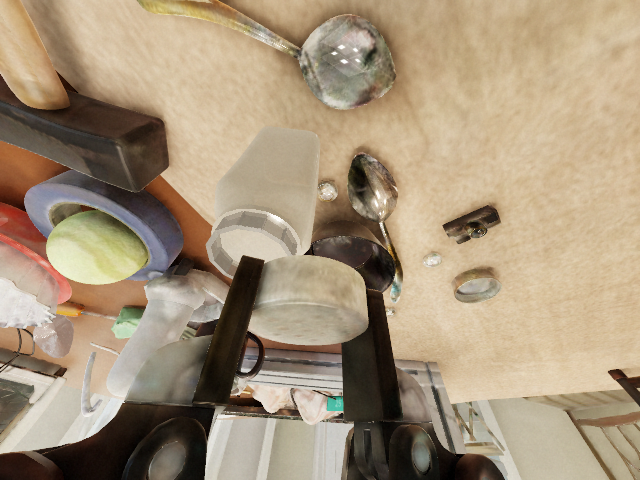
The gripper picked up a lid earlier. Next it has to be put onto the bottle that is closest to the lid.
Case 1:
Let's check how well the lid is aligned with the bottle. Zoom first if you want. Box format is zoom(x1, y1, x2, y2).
zoom(120, 70, 500, 450)
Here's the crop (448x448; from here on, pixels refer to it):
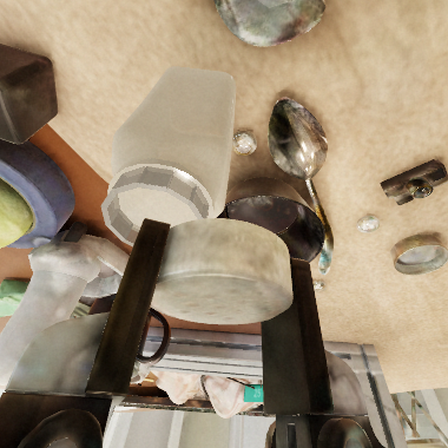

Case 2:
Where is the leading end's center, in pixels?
(222, 253)

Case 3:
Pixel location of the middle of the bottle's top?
(154, 224)

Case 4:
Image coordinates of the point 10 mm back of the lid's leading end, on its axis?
(219, 285)

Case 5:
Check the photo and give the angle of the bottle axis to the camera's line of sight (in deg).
50.4 degrees

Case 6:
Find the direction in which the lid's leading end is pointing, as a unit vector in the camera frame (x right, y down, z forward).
[0.04, -0.77, 0.63]

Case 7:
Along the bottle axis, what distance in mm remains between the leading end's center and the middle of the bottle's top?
9.6 mm

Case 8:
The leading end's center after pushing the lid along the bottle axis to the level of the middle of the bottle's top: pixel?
(225, 231)

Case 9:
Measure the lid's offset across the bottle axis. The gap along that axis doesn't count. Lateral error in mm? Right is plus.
23.6 mm

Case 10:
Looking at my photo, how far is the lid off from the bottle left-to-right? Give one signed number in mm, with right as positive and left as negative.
+23.6 mm

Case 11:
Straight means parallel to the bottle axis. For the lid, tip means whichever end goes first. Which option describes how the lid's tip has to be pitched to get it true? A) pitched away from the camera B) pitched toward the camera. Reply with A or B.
A

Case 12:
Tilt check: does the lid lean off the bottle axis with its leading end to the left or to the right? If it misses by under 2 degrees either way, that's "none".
Left
